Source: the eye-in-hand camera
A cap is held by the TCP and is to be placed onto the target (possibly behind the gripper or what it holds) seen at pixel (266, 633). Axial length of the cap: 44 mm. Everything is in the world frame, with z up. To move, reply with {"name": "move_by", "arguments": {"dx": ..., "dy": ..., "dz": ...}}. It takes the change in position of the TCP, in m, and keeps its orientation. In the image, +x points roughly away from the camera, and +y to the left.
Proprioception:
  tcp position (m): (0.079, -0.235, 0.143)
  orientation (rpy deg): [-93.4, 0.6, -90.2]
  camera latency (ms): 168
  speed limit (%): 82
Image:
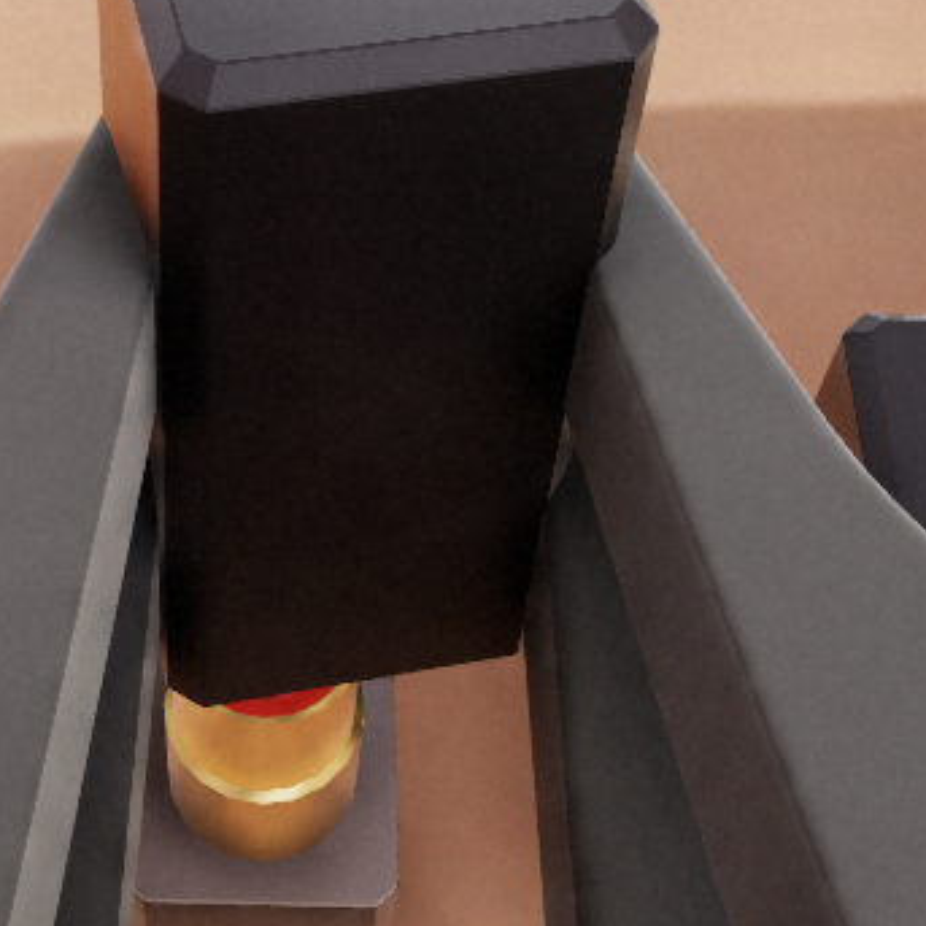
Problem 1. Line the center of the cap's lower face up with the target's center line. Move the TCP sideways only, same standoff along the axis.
{"name": "move_by", "arguments": {"dx": 0.005, "dy": 0.003, "dz": 0.000}}
